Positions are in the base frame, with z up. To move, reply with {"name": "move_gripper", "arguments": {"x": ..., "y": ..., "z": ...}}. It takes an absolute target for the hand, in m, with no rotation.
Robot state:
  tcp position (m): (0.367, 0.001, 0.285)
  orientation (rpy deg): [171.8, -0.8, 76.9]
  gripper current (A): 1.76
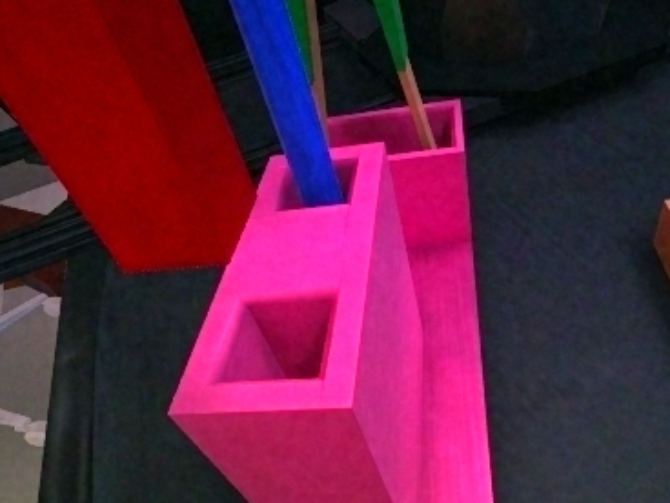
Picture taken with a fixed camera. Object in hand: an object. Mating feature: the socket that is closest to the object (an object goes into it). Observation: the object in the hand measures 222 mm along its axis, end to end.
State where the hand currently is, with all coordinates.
(0.367, 0.001, 0.285)
